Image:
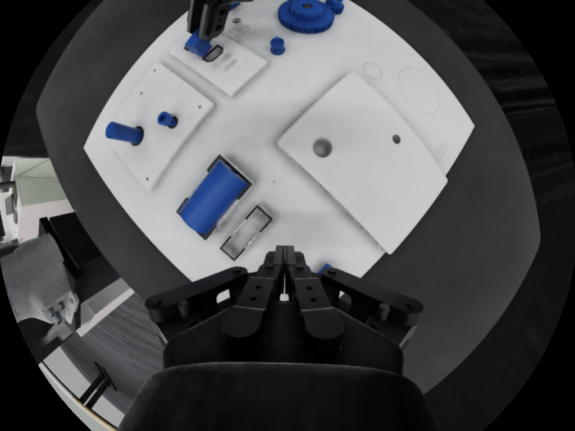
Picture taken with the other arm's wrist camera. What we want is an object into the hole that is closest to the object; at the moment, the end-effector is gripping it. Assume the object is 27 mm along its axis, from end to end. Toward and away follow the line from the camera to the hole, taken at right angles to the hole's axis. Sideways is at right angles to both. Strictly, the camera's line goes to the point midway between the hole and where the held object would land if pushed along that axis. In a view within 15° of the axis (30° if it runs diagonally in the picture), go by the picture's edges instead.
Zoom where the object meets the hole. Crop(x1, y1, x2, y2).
crop(150, 0, 250, 100)
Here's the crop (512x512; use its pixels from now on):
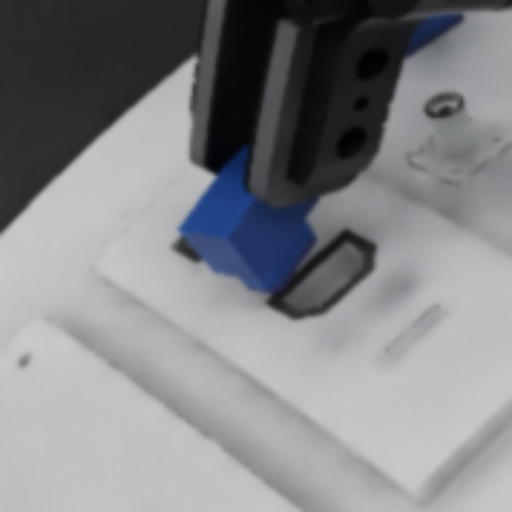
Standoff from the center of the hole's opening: 8.0 mm
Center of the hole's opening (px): (326, 277)
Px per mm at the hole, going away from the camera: 3.3
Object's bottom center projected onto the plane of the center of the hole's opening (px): (298, 280)
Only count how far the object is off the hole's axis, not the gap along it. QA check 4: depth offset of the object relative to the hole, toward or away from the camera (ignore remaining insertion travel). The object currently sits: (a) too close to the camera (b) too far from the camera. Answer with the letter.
b
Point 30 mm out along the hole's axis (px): (275, 194)
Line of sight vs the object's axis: 43°
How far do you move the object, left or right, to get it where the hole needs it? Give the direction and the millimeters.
5.0 mm right
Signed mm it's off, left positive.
5.0 mm
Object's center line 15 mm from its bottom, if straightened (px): (258, 219)
